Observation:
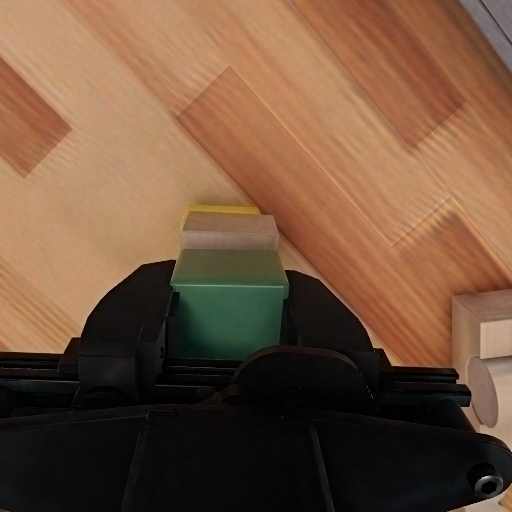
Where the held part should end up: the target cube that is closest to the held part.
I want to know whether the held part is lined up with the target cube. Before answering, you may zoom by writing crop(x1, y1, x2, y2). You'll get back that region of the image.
crop(110, 160, 320, 370)
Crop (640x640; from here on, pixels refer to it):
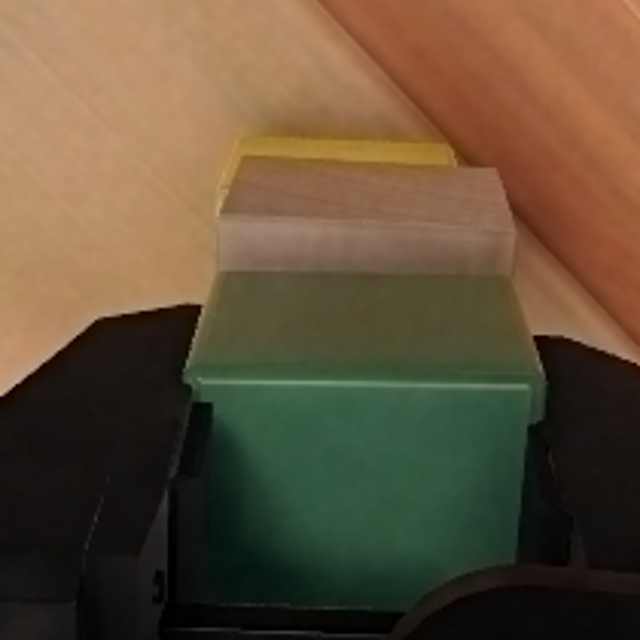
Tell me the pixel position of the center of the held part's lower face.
[362, 413]
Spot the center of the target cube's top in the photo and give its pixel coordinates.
[361, 361]
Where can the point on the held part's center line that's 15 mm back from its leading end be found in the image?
[362, 475]
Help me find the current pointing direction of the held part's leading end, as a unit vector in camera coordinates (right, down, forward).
[-0.05, -0.30, 0.95]
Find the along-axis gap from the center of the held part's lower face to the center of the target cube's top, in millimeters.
8.2
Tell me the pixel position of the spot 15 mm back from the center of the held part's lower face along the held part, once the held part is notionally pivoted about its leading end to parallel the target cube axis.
[360, 473]
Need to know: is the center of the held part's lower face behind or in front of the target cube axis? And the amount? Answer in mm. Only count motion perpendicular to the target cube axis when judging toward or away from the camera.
2.5 mm behind
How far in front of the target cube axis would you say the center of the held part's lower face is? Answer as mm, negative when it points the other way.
-2.5
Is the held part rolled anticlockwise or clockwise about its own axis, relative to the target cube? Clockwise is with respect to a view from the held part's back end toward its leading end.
anticlockwise
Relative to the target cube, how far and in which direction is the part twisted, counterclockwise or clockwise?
It's twisted 2° counterclockwise.
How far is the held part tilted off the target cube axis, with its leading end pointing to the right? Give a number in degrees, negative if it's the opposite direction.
-1
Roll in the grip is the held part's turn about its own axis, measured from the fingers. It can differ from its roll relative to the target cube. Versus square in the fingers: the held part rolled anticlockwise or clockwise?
anticlockwise
